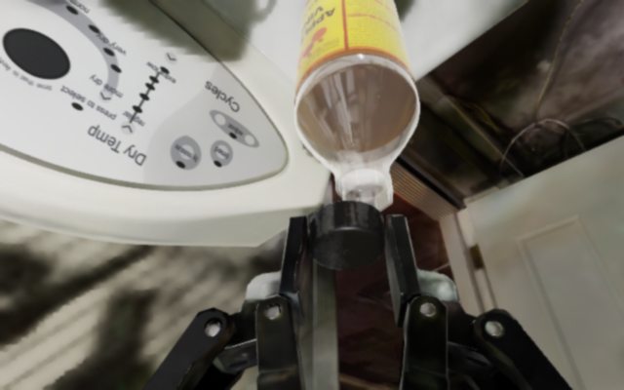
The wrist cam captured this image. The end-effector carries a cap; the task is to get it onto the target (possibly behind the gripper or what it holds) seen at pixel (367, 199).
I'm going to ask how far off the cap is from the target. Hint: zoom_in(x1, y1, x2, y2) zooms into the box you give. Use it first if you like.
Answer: zoom_in(250, 100, 450, 300)
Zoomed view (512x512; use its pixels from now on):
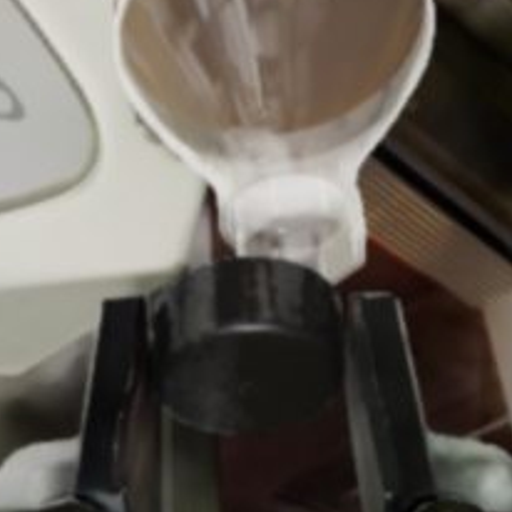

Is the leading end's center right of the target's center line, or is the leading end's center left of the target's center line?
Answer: left

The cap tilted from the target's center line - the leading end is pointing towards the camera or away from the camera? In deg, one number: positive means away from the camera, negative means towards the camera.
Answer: 0

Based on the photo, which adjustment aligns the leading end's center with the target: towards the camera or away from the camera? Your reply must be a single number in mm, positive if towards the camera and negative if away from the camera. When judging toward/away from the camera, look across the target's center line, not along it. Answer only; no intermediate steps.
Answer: -14

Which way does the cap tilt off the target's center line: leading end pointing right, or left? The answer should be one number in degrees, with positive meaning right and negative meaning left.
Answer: 1

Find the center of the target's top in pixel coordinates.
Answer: (301, 253)

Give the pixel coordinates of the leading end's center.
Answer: (246, 316)

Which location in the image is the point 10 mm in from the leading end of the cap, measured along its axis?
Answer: (249, 369)

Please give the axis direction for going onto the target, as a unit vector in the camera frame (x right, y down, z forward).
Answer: [0.00, -0.76, 0.65]

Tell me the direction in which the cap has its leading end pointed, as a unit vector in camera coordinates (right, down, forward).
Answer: [0.01, -0.75, 0.66]

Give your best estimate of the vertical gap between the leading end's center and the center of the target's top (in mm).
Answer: 23

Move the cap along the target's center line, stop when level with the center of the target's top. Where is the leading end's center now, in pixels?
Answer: (239, 207)

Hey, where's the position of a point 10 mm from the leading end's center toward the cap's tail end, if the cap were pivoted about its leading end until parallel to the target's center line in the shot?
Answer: (249, 369)

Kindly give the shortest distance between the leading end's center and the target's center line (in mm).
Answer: 17
